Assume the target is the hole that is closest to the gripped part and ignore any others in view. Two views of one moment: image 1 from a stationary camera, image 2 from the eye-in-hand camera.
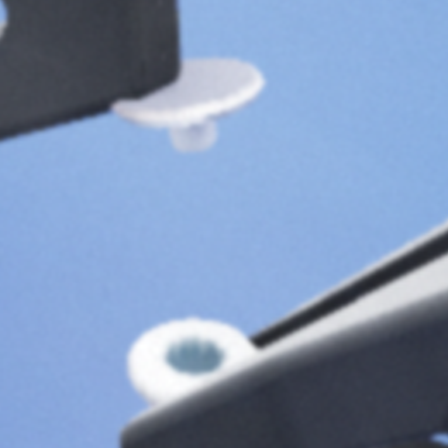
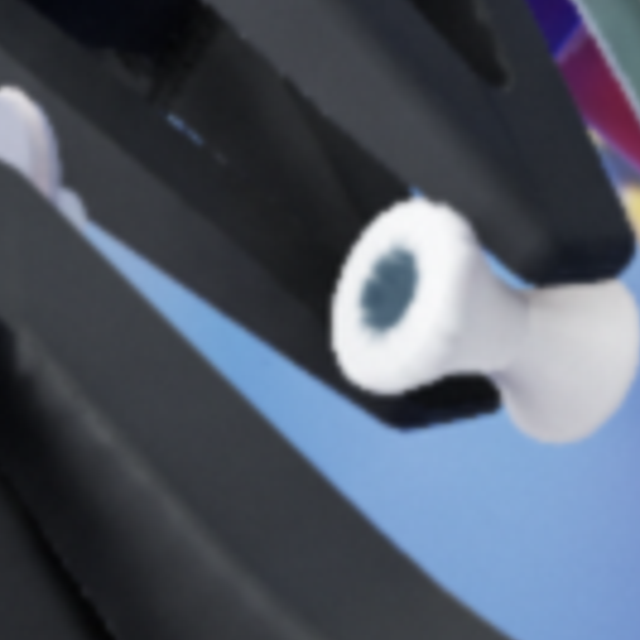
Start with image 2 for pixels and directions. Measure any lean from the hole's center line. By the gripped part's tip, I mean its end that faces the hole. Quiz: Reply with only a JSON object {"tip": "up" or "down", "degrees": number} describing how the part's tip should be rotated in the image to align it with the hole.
{"tip": "down", "degrees": 8}
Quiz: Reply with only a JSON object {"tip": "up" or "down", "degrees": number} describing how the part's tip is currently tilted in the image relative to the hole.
{"tip": "up", "degrees": 8}
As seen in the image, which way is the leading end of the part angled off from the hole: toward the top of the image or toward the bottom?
top
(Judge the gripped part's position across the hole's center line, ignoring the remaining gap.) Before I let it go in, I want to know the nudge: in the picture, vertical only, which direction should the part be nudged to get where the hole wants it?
Up
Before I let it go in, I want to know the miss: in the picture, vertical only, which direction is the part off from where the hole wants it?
Down
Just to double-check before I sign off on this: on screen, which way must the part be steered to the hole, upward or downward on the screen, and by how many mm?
Upward, 2.6 mm
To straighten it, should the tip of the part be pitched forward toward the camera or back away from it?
The tip should be pitched forward toward the camera.
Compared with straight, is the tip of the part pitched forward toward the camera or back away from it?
The tip is pitched back away from the camera.
